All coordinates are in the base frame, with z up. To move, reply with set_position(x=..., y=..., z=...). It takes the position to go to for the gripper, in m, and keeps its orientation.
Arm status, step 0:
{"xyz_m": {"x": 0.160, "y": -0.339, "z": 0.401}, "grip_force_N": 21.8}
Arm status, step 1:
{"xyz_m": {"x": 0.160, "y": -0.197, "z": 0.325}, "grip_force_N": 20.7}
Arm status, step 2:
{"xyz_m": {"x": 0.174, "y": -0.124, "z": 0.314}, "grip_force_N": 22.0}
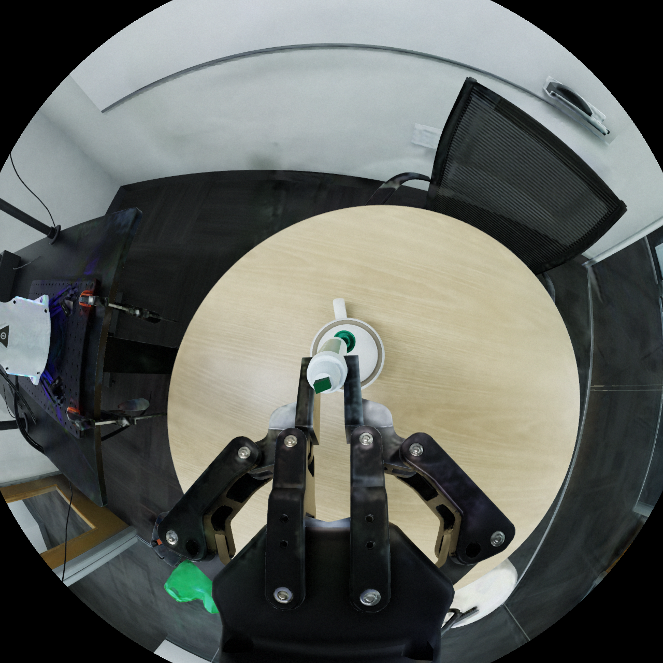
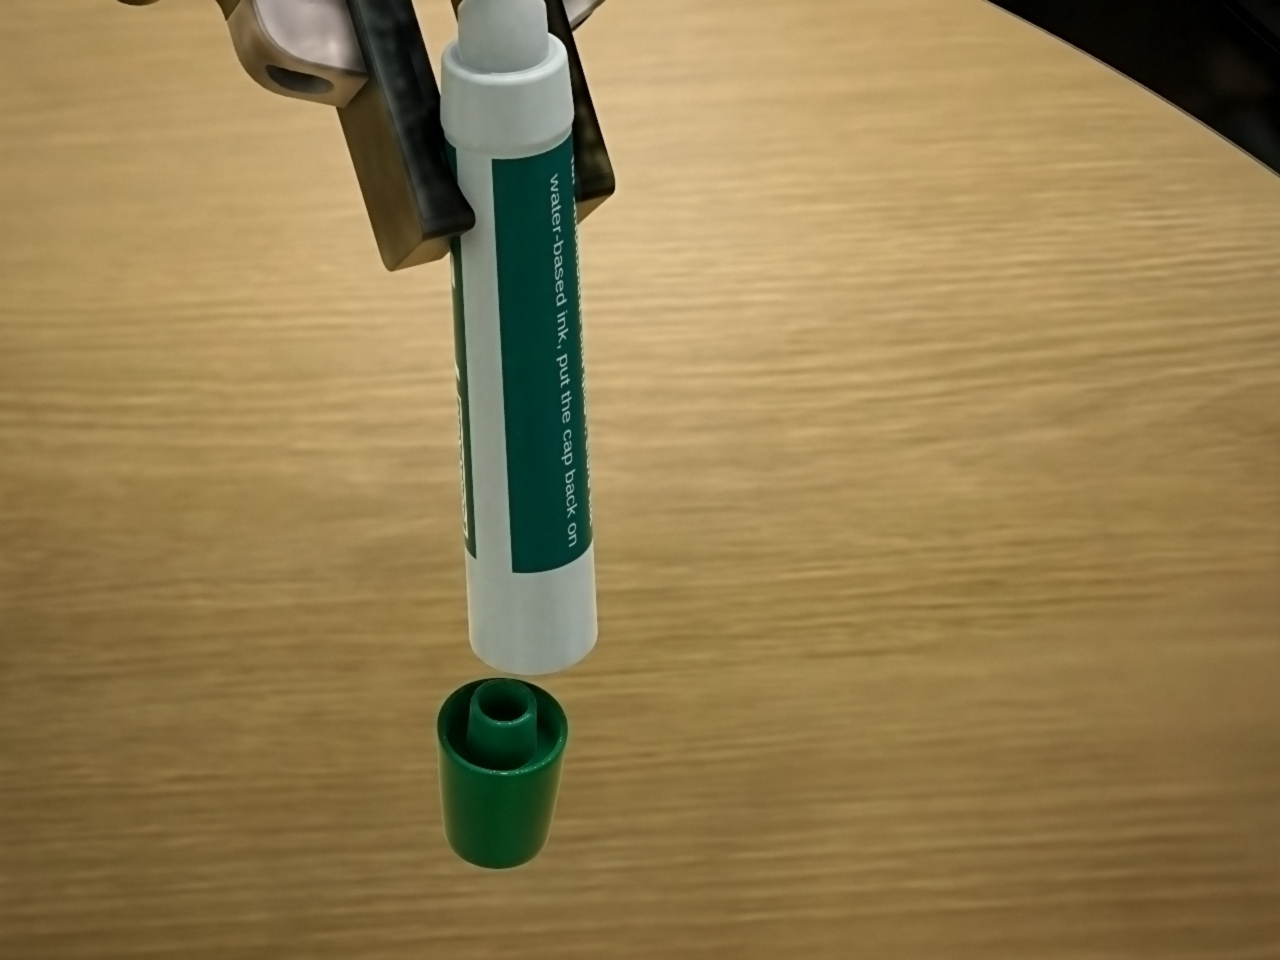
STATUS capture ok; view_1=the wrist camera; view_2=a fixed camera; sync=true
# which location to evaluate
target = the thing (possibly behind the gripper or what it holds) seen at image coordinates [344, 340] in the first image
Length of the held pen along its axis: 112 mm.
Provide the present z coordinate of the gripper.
0.314
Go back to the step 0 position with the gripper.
set_position(x=0.160, y=-0.339, z=0.401)
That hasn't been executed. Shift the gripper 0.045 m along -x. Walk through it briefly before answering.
Now at {"x": 0.174, "y": -0.124, "z": 0.314}
Move by {"x": -0.045, "y": 0.000, "z": 0.000}
x: 0.174 - 0.045 = 0.129
y: -0.124 + 0.000 = -0.124
z: 0.314 + 0.000 = 0.314
=> set_position(x=0.129, y=-0.124, z=0.314)
